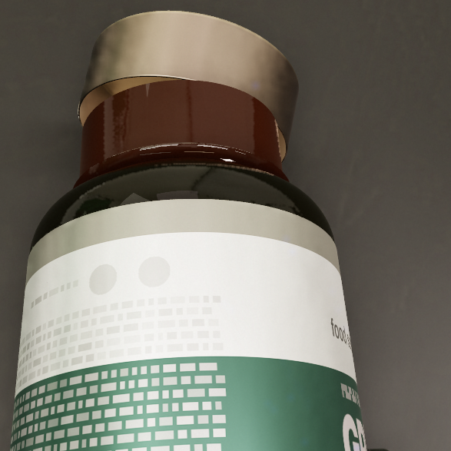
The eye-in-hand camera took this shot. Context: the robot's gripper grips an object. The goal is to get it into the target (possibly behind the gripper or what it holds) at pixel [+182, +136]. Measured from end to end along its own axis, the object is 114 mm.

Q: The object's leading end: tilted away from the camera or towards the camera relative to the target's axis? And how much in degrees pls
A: Away, 6°

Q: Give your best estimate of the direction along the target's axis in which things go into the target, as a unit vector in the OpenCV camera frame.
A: [0.17, -0.88, 0.44]

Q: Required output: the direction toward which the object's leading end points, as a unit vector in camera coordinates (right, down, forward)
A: [-0.05, -0.86, 0.50]

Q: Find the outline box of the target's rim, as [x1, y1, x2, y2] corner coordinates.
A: [80, 76, 285, 183]

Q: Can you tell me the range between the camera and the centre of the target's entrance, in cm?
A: 17.1 cm

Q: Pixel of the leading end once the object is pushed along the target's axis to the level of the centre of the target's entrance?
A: (185,119)

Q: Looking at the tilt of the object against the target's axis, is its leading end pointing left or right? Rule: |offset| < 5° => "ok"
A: Left

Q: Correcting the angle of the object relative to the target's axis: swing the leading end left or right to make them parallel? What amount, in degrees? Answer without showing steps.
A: Right, 12°

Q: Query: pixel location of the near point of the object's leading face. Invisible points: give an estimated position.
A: (191,80)

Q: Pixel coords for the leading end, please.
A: (180,139)

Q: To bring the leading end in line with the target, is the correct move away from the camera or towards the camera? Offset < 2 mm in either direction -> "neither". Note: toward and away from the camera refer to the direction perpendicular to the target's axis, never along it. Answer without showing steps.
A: Away

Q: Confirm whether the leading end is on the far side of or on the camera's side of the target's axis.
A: Camera's side

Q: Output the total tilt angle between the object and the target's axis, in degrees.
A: 13°
